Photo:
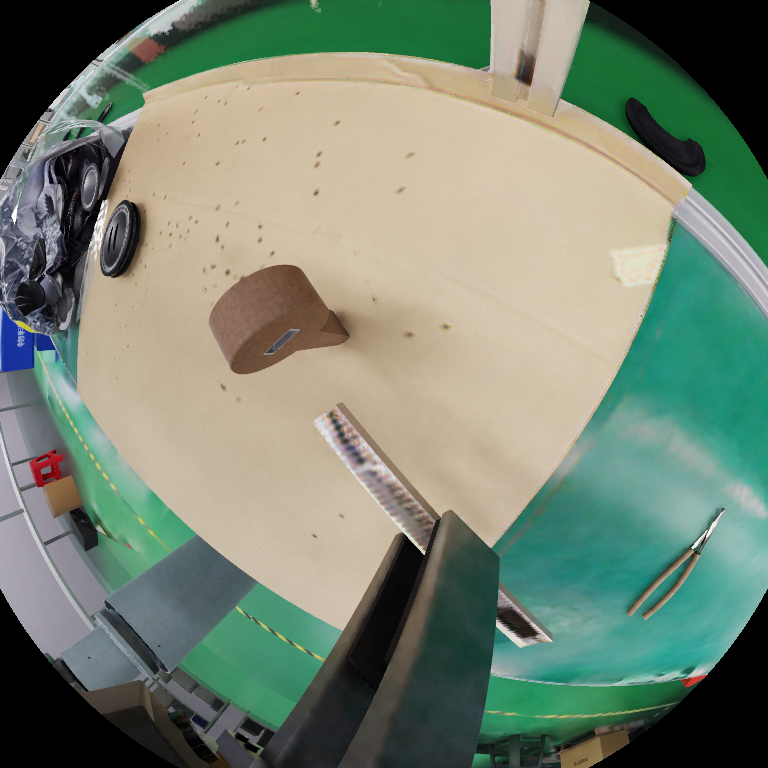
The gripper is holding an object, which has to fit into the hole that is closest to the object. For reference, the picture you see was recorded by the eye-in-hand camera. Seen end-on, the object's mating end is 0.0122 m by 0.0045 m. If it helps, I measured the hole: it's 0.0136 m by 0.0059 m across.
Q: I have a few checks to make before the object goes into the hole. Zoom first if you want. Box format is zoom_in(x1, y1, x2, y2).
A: zoom_in(200, 280, 470, 550)
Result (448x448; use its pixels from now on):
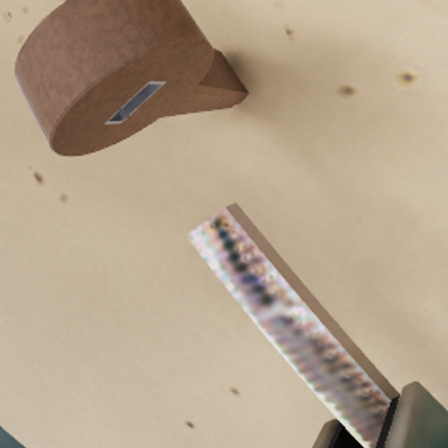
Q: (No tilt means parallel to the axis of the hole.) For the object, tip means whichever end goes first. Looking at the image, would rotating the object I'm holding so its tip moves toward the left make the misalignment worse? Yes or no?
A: Yes
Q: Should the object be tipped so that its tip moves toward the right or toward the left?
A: Its tip should move toward the right.
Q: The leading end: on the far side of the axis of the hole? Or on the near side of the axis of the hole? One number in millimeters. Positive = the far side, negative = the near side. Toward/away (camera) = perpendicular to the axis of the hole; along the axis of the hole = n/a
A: -4.4
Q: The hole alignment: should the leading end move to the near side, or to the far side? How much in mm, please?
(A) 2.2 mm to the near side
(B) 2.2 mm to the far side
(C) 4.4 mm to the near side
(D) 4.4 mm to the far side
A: D
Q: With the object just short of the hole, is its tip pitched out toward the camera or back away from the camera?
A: Back away from the camera
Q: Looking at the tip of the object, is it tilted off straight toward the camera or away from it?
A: Away
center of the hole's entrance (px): x=134, y=103
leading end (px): x=208, y=215
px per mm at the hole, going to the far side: 1.5
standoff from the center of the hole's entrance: 30.4 mm
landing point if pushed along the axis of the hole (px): x=132, y=96
